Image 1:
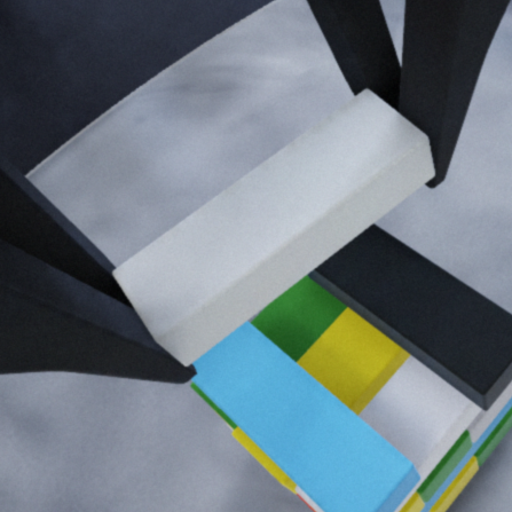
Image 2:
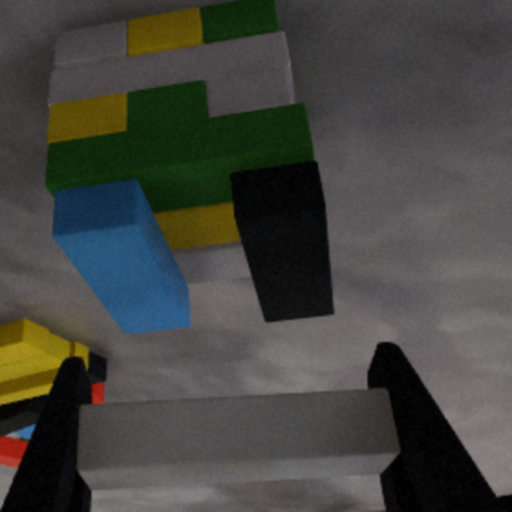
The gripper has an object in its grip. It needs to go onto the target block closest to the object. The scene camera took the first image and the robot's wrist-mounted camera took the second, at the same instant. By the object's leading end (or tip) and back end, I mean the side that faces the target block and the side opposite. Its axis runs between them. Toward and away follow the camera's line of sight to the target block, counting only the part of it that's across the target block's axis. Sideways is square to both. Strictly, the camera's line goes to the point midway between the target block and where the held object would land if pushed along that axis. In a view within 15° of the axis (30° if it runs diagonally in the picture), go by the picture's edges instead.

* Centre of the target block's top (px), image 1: (345, 356)
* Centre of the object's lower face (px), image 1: (290, 238)
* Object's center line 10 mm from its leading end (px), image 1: (270, 203)
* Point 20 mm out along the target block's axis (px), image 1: (320, 314)
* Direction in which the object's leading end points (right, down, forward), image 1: [0.20, 0.51, 0.84]
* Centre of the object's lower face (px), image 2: (232, 409)
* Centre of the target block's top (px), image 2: (203, 228)
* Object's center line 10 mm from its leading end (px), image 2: (237, 471)
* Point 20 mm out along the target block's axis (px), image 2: (209, 319)
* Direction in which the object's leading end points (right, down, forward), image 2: [-0.05, -0.80, 0.60]
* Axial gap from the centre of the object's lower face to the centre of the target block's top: 38 mm
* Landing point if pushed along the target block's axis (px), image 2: (217, 216)
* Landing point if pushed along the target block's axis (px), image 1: (344, 333)
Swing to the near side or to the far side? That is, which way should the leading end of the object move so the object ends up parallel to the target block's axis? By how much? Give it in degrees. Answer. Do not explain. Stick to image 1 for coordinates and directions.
0°
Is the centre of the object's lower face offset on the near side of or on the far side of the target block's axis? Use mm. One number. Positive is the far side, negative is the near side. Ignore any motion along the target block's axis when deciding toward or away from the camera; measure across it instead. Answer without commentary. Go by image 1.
5
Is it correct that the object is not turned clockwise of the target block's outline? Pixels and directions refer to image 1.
No
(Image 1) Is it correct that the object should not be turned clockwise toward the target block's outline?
Yes
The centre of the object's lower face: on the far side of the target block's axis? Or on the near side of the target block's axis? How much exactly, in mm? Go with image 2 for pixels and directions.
Near side, 4 mm
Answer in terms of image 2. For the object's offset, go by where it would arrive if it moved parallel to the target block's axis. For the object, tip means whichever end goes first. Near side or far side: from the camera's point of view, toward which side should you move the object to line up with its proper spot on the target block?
Far side
